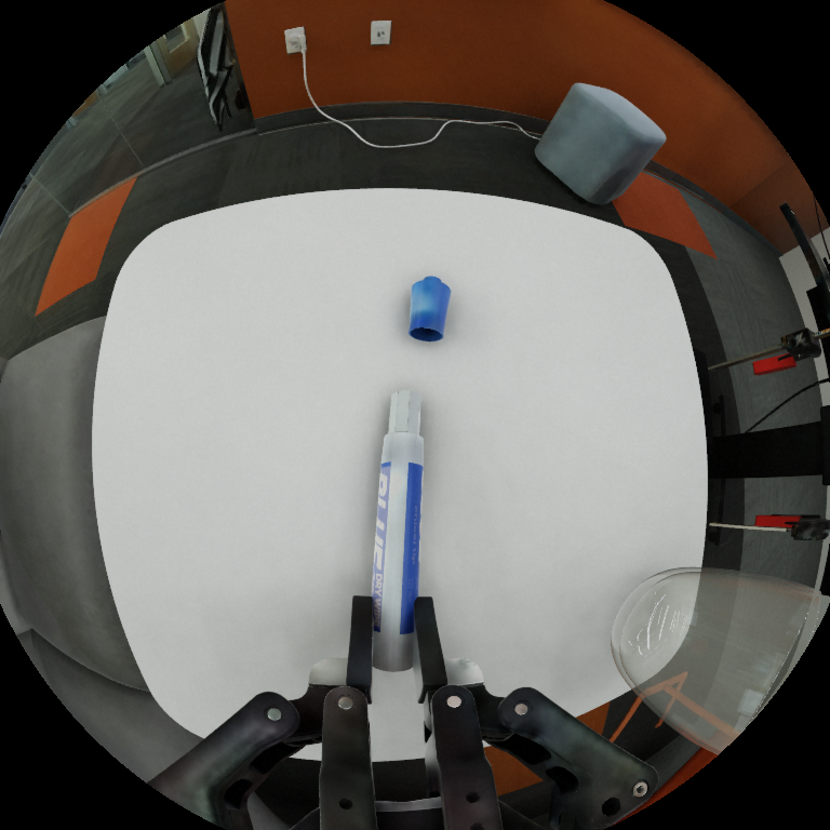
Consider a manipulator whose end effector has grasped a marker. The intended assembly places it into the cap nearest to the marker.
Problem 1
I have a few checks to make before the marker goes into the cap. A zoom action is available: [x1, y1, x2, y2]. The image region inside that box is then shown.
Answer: [310, 300, 530, 520]
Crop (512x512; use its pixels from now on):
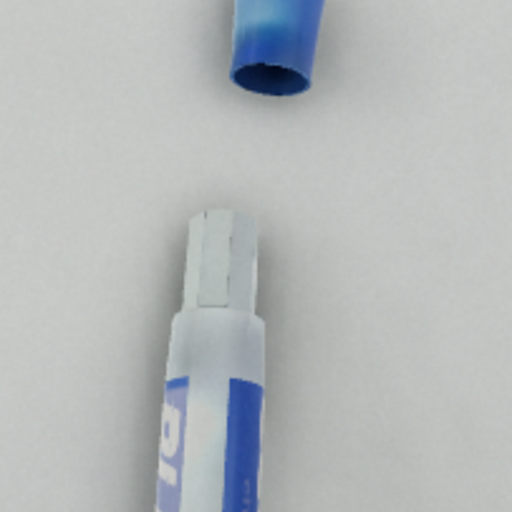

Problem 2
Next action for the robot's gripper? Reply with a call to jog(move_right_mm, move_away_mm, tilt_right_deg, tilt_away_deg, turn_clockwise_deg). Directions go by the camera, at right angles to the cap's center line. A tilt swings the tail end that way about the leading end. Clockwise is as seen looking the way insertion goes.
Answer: jog(5.1, -3.3, -3, 14, 0)
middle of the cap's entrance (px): (270, 80)
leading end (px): (224, 225)
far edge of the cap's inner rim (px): (267, 94)
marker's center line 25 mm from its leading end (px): (216, 356)
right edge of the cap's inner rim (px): (307, 85)
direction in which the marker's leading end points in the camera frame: [0.05, -0.92, 0.38]
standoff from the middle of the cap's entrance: 28 mm
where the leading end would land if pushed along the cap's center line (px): (243, 83)
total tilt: 14 degrees
